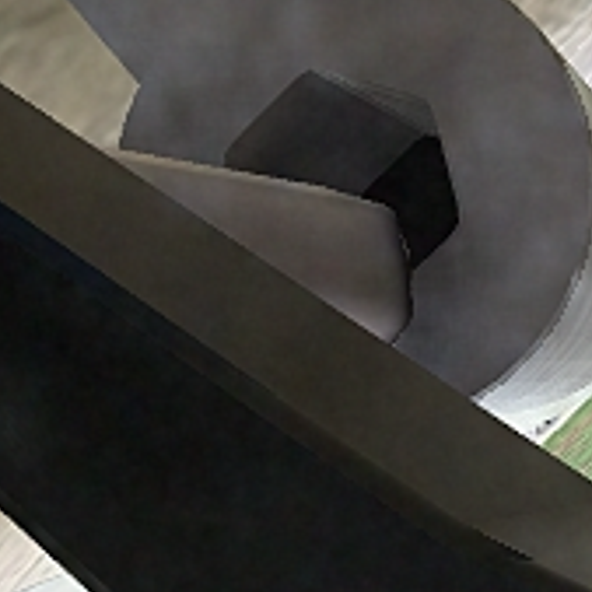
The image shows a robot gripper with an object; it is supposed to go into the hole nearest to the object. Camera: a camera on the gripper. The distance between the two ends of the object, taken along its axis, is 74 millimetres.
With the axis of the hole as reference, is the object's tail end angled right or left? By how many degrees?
22.6 deg left
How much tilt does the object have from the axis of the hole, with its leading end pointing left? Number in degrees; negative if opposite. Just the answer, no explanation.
-22.6
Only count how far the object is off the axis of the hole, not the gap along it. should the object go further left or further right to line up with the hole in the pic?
further left
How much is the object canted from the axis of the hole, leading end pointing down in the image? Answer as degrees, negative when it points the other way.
2.6
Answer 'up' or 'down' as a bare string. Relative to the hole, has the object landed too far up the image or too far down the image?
down
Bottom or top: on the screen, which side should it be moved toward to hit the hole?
top
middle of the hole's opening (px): [338, 187]
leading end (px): [339, 287]
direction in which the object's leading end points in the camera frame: [0.73, 0.12, 0.67]
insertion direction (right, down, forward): [0.41, 0.10, 0.91]
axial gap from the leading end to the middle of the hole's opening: 0.38 cm
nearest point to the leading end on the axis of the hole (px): [319, 181]
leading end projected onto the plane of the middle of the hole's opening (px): [357, 290]
